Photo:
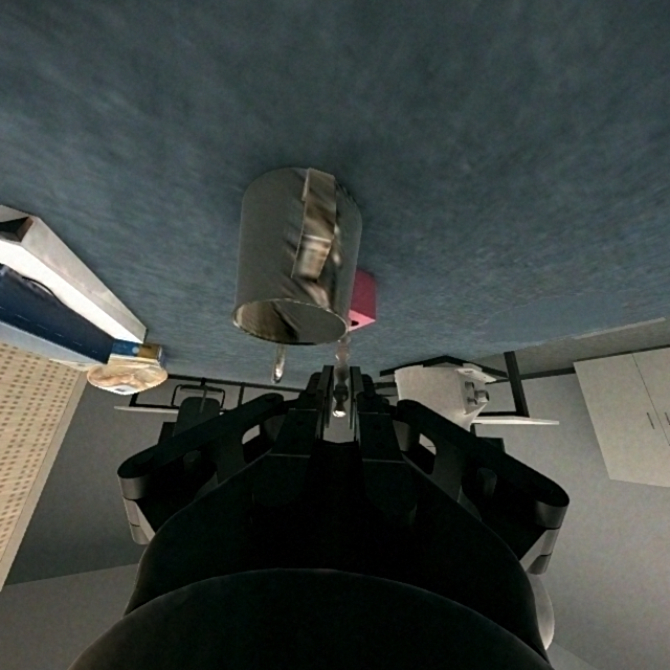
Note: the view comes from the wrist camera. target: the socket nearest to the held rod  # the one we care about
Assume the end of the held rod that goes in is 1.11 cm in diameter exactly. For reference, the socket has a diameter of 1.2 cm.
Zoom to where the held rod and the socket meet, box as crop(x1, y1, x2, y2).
crop(280, 270, 390, 380)
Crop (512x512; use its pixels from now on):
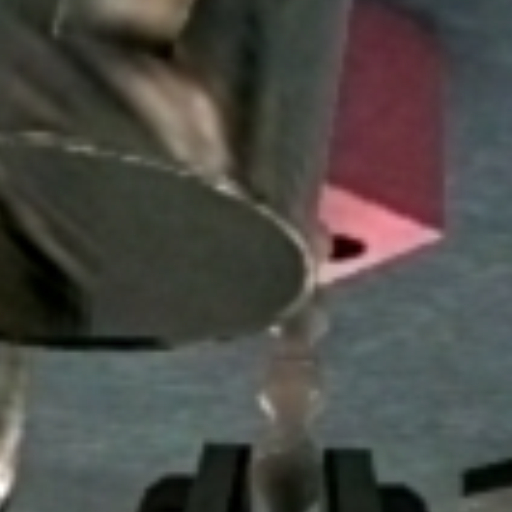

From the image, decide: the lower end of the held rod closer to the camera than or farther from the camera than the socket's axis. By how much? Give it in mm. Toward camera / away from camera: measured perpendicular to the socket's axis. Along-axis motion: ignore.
Can't tell exactly from this view: somewhere between 18.0 mm closer and 8.0 mm closer. A closer look or another angle would help.

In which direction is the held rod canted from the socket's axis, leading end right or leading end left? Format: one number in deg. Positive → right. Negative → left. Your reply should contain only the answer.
1

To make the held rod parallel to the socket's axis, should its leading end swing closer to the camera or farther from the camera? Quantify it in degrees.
19 degrees closer

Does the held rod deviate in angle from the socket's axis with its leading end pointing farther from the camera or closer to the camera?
farther
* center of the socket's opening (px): (333,248)
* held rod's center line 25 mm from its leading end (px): (295,345)
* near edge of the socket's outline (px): (334,235)
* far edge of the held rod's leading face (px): (301,254)
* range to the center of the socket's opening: 21.1 cm
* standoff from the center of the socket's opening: 2.0 mm
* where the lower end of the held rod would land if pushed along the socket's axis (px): (302,222)
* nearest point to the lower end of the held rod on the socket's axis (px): (333,258)
